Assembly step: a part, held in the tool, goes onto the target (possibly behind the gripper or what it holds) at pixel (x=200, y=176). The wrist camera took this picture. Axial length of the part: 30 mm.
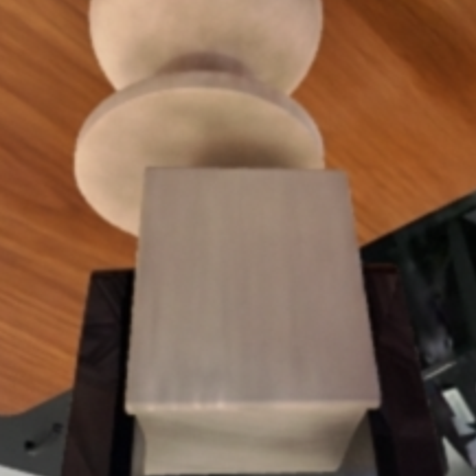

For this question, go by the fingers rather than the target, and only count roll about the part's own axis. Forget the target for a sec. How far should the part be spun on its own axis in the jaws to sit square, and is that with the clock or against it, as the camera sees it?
3.0 degrees against the clock
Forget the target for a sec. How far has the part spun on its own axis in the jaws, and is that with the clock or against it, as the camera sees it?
3.0 degrees with the clock
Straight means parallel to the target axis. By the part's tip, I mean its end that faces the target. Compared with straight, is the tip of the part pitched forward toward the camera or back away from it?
The tip is pitched forward toward the camera.
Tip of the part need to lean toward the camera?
No
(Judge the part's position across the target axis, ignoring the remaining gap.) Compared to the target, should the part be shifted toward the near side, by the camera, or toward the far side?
Toward the far side, 2.6 mm.
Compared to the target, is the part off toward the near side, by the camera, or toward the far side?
Toward the near side, 2.6 mm.
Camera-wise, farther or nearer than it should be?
Nearer
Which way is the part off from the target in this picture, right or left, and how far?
Right, 6.1 mm
